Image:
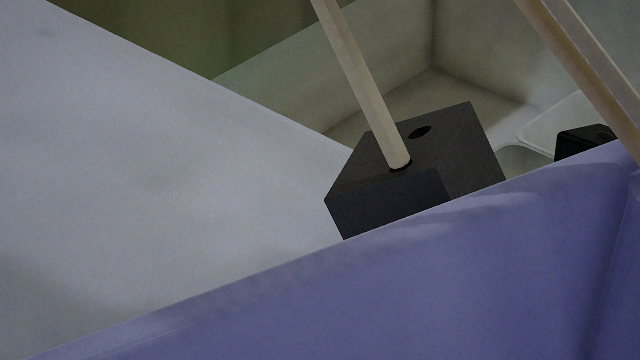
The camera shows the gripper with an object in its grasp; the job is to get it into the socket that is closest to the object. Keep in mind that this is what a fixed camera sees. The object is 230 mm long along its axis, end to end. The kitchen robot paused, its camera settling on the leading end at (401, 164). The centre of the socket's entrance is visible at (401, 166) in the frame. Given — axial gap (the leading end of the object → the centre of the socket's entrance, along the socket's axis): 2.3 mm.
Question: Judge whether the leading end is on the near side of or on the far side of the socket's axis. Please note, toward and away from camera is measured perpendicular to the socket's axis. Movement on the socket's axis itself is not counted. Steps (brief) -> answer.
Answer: Leading end at (401, 164), socket at (401, 166)
Gap along the axis ≈ 2.3 mm
Pushed straight in, it lands at (404, 171)
Its miss has a component of 6.5 px to the near side
Scale that way ≈ 1.26 px/mm
Offset = 6.5 / 1.26 = 5.2 mm
=> Near side

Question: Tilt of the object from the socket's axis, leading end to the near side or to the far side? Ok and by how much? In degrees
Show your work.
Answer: If it were straight, the object would be seen about 70° from end-on
It's seen about 74° from end-on
Its tail end leans 74 - 70 = 4° to the far side, so its leading end points to the near side
=> 4° to the near side

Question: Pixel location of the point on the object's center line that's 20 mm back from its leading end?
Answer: (371, 101)

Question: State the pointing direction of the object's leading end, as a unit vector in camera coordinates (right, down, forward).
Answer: [0.43, 0.87, 0.26]
